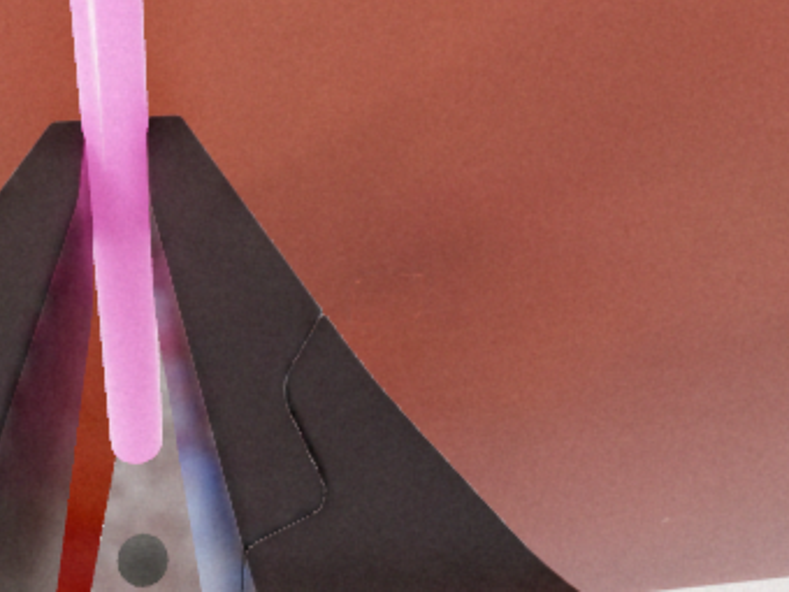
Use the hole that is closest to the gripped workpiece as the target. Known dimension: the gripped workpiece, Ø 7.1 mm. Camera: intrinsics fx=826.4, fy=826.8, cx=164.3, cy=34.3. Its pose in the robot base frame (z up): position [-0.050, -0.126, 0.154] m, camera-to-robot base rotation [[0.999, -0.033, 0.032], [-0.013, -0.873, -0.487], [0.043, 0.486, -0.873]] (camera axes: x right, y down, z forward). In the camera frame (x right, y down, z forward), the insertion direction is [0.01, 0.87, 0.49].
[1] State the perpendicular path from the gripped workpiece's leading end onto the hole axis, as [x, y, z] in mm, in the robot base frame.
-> [0.0, 0.0, -2.6]
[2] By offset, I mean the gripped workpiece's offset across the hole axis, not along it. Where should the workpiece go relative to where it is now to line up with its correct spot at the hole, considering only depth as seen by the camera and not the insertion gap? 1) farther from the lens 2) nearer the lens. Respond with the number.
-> 1
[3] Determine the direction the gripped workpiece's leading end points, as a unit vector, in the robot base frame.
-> [0.01, -1.00, 0.02]
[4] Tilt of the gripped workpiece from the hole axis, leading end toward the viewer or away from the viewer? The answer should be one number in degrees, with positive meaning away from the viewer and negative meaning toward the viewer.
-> -1
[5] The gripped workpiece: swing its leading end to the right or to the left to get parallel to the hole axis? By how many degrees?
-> left, 1°
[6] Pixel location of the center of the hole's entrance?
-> [142, 559]
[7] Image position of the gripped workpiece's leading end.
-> [136, 439]
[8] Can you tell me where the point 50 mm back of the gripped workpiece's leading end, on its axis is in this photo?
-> [116, 145]
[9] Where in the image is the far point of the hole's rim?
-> [141, 533]
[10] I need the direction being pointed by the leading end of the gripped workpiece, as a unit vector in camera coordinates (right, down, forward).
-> [0.03, 0.88, 0.47]
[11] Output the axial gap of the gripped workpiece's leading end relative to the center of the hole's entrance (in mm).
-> 34.4 mm
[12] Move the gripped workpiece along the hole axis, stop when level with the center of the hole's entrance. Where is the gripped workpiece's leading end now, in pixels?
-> [143, 576]
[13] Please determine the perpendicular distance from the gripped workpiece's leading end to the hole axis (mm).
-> 2.6 mm
